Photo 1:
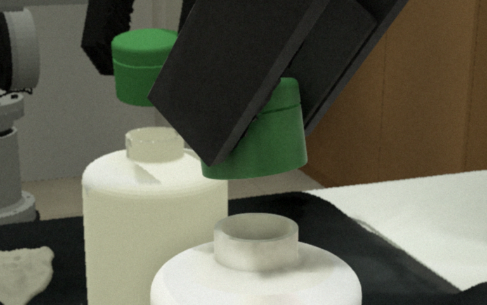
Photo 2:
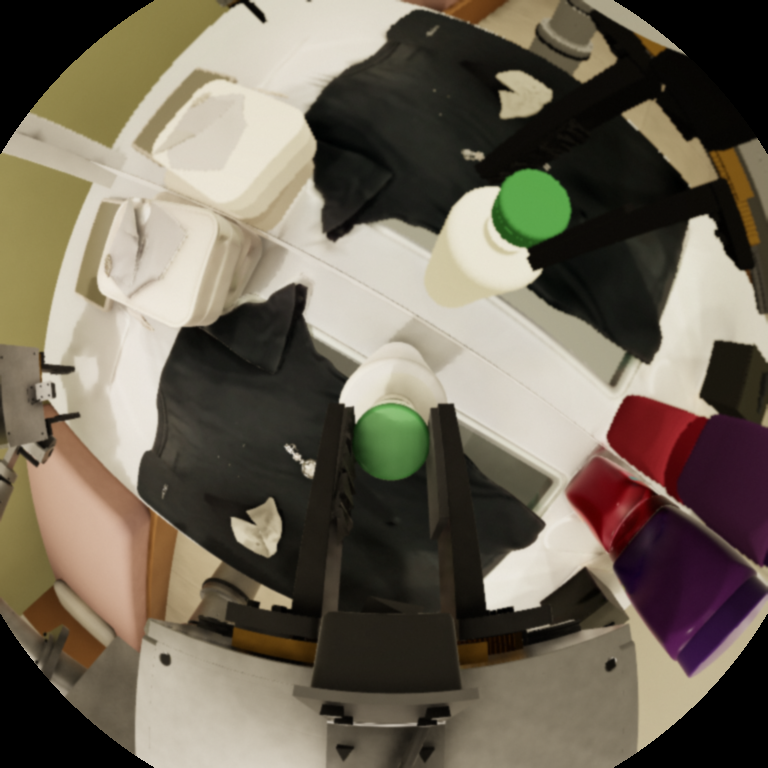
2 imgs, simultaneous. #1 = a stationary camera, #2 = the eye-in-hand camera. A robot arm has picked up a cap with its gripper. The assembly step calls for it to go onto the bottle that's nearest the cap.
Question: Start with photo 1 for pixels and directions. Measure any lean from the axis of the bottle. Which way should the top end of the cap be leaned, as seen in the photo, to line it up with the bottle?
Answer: Right
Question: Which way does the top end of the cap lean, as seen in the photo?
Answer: Left
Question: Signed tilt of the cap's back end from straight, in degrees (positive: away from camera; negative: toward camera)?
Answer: +7°
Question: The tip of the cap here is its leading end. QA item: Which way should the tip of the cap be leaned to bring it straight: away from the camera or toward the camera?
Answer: The tip should be leaned 7° away from the camera.
